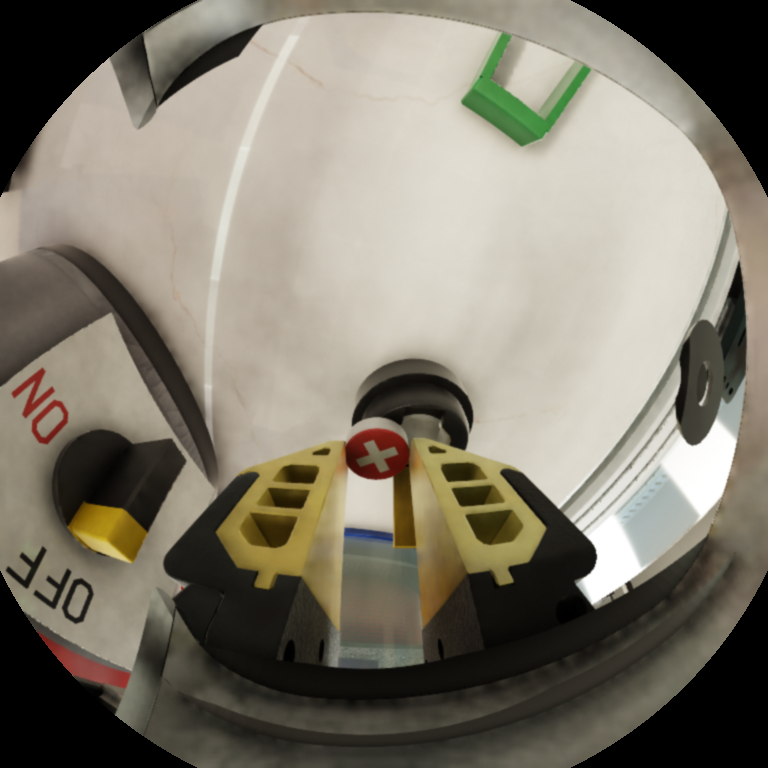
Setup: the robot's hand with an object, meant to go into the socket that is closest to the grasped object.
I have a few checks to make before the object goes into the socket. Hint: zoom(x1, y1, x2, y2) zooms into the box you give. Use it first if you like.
zoom(190, 280, 480, 570)
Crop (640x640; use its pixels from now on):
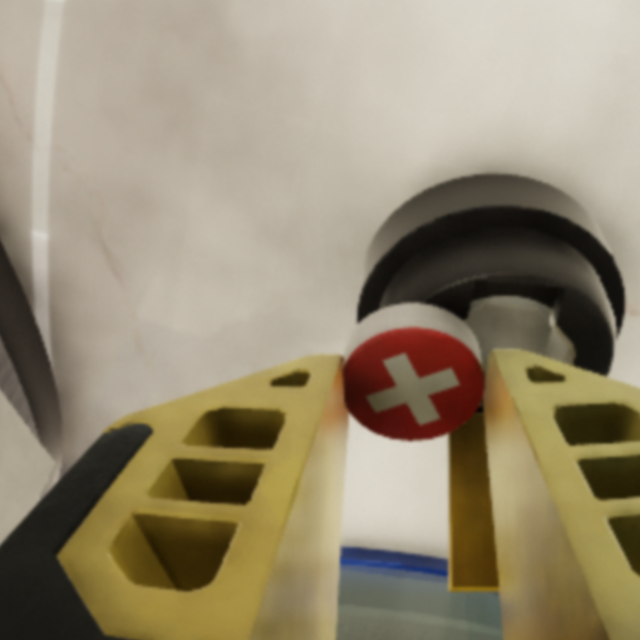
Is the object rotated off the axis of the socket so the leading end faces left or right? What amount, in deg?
Left, 1 degree
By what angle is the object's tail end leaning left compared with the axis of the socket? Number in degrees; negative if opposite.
-1
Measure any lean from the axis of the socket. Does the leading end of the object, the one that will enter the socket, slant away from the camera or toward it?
away
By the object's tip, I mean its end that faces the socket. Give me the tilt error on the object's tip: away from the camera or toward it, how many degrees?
Away from the camera, 5°
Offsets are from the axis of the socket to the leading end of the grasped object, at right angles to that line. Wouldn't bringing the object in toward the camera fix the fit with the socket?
No
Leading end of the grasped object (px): (411, 359)
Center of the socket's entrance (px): (502, 361)
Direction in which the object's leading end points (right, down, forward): [-0.03, -0.43, 0.90]
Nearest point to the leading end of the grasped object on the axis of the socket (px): (505, 382)
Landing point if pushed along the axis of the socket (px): (411, 338)
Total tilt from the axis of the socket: 6 degrees
